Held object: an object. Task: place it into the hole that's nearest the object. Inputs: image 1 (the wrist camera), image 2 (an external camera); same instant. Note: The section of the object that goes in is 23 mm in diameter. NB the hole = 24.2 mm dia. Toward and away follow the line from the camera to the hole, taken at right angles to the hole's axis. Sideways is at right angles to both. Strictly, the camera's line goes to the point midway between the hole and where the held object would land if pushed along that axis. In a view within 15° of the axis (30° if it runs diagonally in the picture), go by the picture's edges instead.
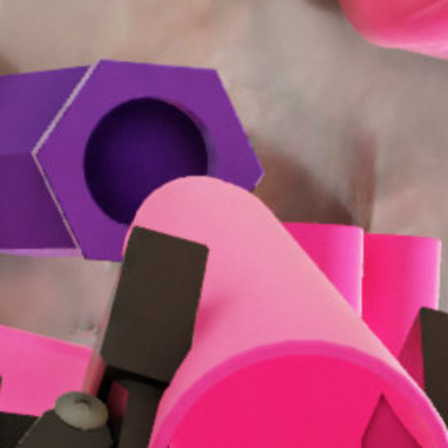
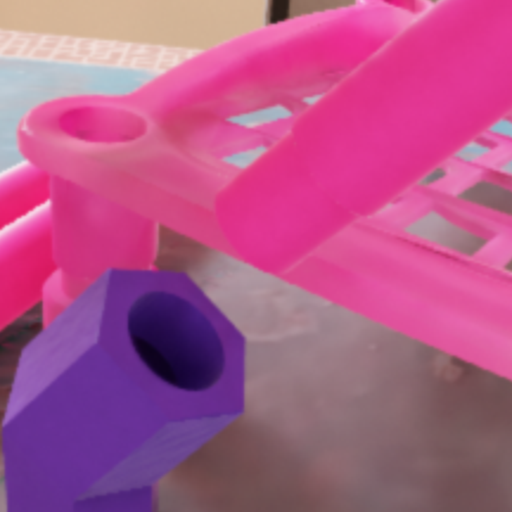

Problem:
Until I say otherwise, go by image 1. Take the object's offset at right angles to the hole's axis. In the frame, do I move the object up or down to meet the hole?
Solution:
up
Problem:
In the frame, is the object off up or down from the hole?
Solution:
down
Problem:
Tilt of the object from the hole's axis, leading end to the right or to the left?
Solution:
right
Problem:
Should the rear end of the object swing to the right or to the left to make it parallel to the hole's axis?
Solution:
right
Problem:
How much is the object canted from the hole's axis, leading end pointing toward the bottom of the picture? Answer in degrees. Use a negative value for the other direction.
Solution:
-4
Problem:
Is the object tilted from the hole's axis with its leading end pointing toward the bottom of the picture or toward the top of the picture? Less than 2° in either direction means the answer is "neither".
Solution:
up
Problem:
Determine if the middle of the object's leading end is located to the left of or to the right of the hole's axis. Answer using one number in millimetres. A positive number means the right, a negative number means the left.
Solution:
5.7
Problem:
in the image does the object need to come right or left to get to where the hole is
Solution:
left
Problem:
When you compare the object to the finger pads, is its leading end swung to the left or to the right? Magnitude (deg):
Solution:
0°
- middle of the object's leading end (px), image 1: [196, 243]
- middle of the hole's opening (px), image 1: [151, 164]
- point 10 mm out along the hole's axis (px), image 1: [156, 165]
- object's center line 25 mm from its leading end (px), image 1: [205, 262]
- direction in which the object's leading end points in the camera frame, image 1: [-0.04, -0.11, 0.99]
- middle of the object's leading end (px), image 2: [252, 231]
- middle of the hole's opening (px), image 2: [177, 339]
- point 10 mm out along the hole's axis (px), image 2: [207, 313]
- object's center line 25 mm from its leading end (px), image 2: [338, 163]
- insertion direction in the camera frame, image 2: [-0.72, 0.60, 0.34]
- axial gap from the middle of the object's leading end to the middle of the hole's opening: 23.5 mm
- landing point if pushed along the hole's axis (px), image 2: [183, 292]
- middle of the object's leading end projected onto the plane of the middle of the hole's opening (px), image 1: [182, 235]
